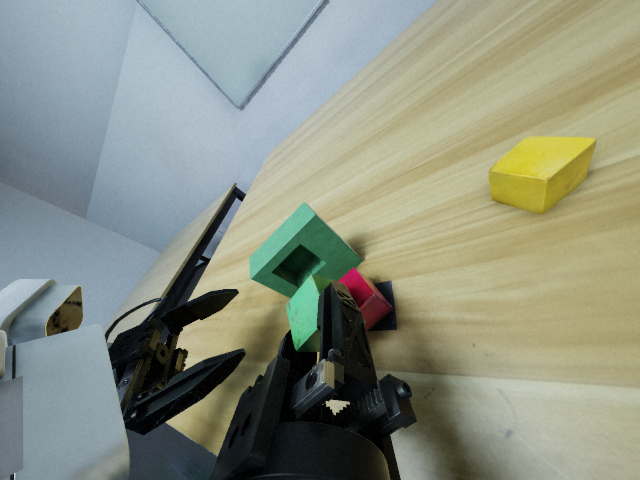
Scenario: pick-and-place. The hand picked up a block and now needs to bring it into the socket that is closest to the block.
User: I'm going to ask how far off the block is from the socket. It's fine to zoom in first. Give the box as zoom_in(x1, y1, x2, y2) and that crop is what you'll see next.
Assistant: zoom_in(220, 200, 350, 330)
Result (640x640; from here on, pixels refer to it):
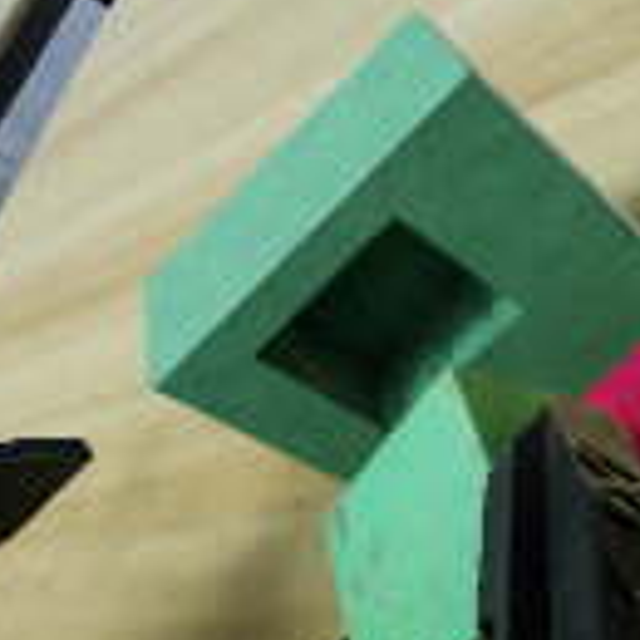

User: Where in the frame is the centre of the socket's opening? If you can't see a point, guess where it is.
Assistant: (393, 332)

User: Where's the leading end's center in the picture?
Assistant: (471, 463)

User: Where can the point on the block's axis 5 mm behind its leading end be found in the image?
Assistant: (480, 486)

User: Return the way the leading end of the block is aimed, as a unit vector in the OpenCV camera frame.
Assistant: [-0.32, -0.56, 0.76]

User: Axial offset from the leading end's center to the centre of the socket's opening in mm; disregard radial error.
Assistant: 48.0 mm

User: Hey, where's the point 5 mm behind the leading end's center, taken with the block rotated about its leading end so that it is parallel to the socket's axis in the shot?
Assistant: (480, 484)

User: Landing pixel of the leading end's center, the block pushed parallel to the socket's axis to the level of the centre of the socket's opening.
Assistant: (403, 307)

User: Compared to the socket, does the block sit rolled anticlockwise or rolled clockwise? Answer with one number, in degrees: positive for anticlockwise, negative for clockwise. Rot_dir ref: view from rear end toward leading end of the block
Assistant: 13

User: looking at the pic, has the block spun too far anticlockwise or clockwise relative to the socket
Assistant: anticlockwise

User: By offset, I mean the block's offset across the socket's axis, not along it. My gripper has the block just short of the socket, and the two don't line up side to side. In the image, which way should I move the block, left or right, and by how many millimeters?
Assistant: Left, 4.1 mm

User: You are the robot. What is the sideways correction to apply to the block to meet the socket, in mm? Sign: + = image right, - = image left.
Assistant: -4.1 mm

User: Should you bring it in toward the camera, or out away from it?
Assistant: Out away from it

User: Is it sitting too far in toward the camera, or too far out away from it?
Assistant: Too far in toward the camera

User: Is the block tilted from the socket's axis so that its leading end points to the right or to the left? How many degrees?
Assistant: Right, 2 degrees
